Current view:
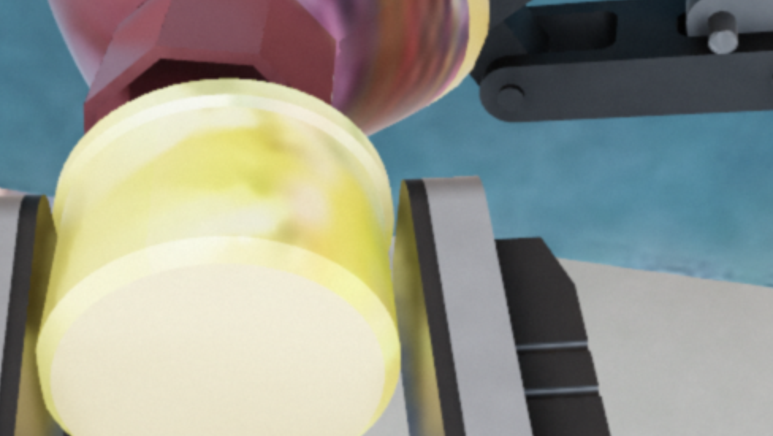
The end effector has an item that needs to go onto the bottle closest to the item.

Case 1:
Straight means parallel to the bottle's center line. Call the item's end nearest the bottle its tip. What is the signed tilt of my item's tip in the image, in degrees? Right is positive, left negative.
-8°

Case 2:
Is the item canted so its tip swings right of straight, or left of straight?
Left

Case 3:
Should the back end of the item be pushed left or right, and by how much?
Left, 8°

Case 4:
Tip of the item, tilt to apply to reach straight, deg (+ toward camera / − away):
-5°

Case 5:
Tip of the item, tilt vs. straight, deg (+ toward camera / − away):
5°

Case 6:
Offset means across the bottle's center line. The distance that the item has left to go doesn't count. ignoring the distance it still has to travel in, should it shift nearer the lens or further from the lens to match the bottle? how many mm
further from the lens, 1 mm

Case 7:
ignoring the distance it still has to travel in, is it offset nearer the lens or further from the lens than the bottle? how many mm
nearer the lens, 1 mm

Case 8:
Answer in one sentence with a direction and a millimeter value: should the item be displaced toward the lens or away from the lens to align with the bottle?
It should be displaced 1 mm away from the lens.

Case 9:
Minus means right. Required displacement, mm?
3 mm
